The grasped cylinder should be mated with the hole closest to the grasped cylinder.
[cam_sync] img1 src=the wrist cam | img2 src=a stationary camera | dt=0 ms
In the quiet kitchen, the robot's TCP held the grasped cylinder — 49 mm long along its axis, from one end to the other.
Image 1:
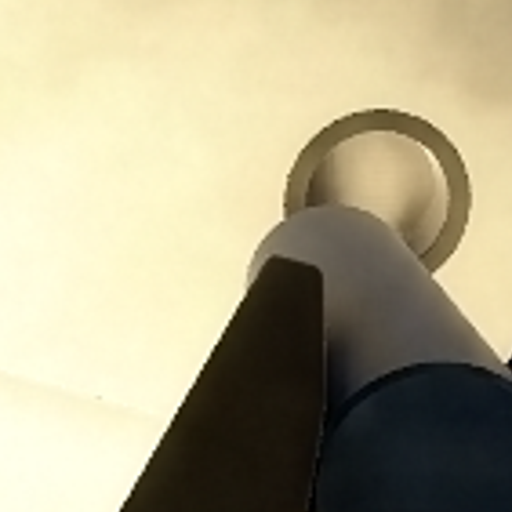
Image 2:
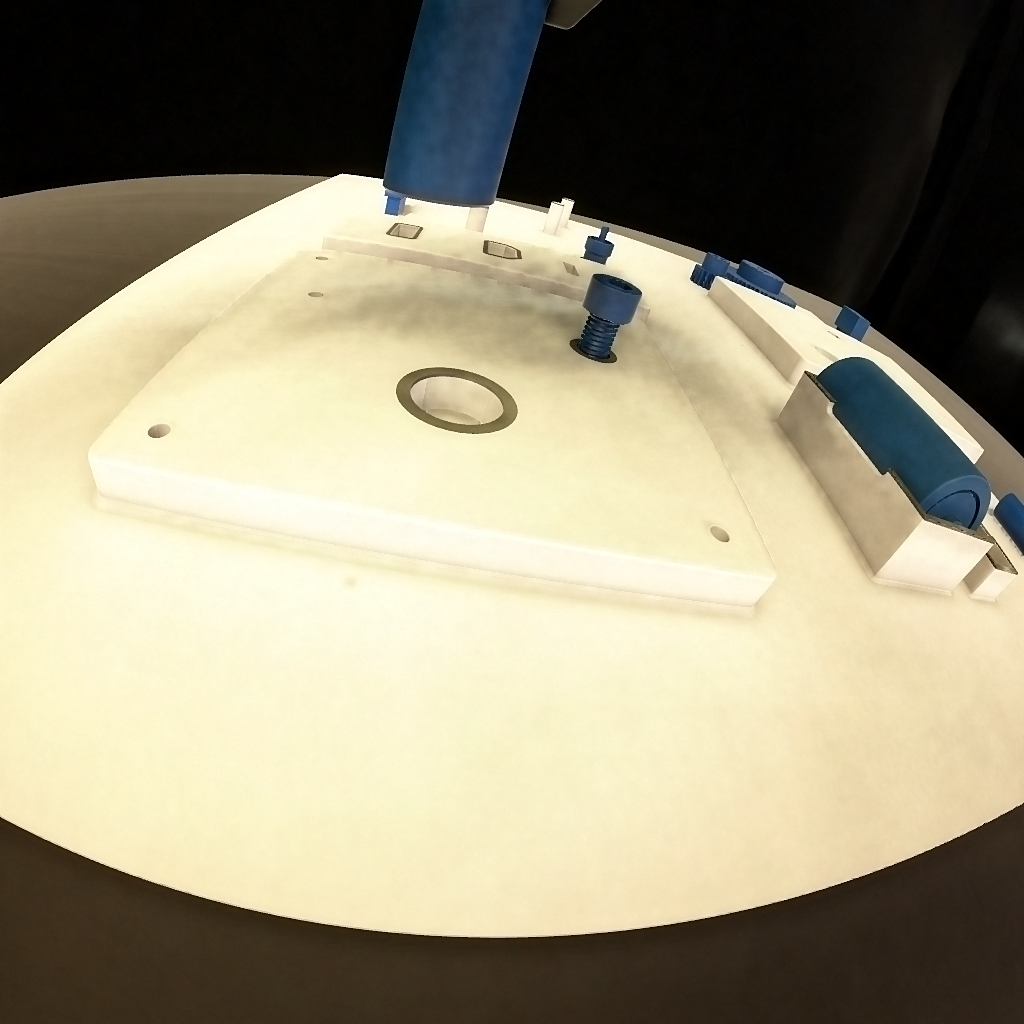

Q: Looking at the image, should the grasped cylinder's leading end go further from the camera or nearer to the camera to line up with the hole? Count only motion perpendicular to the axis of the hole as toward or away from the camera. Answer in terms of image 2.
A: Further
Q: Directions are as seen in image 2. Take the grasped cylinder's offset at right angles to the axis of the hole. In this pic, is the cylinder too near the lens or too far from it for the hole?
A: Too near
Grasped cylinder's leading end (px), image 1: [330, 287]
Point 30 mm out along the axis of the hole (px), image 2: [498, 236]
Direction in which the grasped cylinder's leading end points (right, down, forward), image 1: [-0.07, -0.20, 0.98]
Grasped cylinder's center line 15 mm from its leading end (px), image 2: [460, 96]
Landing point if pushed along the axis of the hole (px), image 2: [398, 397]
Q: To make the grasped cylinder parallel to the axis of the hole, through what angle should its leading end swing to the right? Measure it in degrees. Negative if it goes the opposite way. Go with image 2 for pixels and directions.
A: -1
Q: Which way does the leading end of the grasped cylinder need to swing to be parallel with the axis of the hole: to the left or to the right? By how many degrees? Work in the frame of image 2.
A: 1 deg left
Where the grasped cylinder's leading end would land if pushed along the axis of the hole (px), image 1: [285, 209]
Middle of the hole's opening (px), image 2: [457, 397]
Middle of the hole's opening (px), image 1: [377, 203]
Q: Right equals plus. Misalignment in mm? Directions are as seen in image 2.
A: -10.2 mm
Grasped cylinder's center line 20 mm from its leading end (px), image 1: [363, 350]
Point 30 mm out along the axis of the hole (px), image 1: [433, 266]
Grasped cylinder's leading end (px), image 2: [438, 195]
